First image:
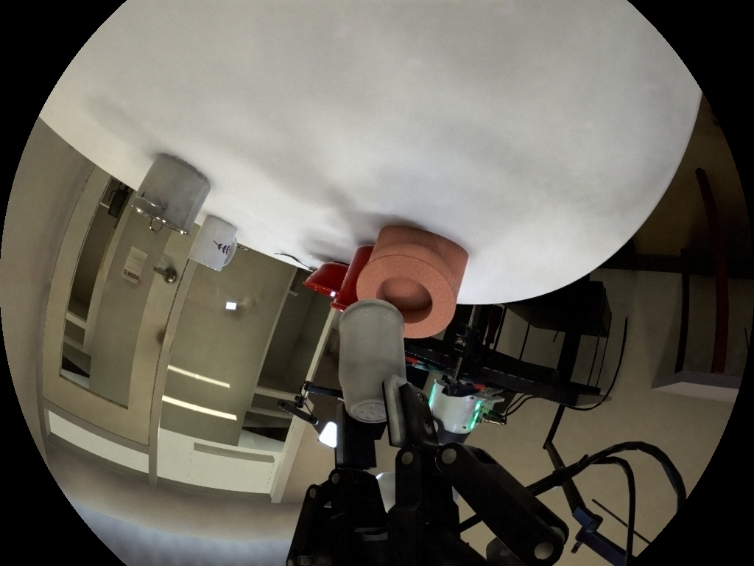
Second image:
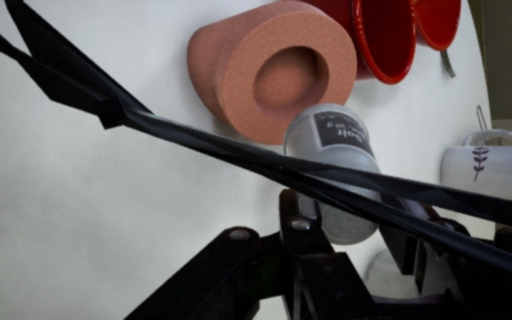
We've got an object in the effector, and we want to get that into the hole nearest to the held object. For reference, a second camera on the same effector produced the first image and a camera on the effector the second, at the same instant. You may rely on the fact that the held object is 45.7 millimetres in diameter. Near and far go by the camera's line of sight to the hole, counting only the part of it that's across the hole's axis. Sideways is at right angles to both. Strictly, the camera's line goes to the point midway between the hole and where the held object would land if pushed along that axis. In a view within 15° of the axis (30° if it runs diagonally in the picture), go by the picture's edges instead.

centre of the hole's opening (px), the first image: (403, 301)
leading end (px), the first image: (371, 324)
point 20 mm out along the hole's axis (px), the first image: (396, 316)
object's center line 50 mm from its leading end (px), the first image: (372, 379)
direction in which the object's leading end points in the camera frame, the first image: [-0.02, -0.50, 0.87]
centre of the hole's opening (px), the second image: (291, 85)
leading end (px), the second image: (325, 142)
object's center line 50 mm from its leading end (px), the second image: (338, 190)
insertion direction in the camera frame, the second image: [-0.30, -0.58, 0.75]
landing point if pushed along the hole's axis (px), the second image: (295, 104)
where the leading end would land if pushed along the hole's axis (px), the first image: (389, 291)

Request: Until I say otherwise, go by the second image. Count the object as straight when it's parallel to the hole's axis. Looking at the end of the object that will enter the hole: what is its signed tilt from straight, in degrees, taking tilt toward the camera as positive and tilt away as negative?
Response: -20°

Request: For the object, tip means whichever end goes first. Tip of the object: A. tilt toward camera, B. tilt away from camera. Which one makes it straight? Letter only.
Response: A

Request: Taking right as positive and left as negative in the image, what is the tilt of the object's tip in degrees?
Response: 9°

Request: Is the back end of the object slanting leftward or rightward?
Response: It slants leftward.

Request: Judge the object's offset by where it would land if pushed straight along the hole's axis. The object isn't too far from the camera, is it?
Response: Yes, it is.

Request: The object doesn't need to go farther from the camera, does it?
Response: No, it doesn't.
